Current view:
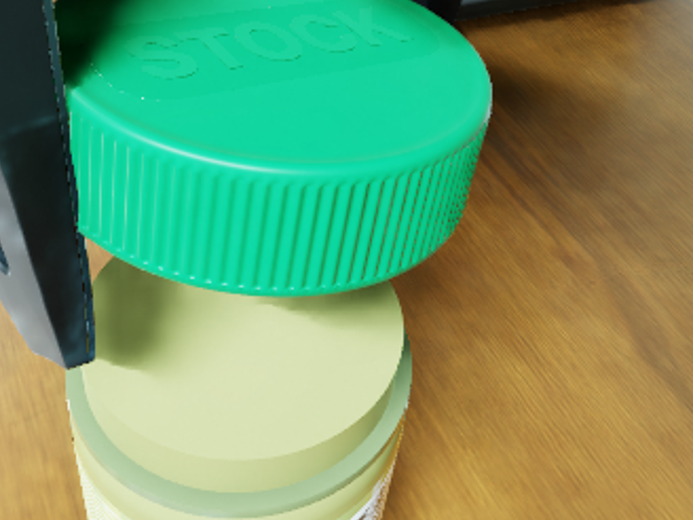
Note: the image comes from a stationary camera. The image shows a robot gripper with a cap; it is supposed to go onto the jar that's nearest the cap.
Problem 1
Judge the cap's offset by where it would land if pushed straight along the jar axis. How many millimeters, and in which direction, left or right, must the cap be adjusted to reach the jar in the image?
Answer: 1.6 mm, left
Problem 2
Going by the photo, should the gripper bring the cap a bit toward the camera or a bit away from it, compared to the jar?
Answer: A bit toward the camera, 2.3 mm.
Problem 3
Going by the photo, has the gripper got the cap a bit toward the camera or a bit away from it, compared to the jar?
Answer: A bit away from the camera, 2.3 mm.
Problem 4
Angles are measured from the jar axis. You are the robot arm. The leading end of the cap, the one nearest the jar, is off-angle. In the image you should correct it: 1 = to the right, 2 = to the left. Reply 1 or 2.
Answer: 1
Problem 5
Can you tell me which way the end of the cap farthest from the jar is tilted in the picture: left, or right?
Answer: Right
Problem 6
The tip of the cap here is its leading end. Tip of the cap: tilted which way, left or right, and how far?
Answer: 4° to the left
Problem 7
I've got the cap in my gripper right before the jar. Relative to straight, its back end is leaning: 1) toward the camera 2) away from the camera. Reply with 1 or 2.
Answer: 2
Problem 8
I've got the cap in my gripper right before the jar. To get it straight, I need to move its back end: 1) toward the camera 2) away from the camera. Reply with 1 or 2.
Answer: 1
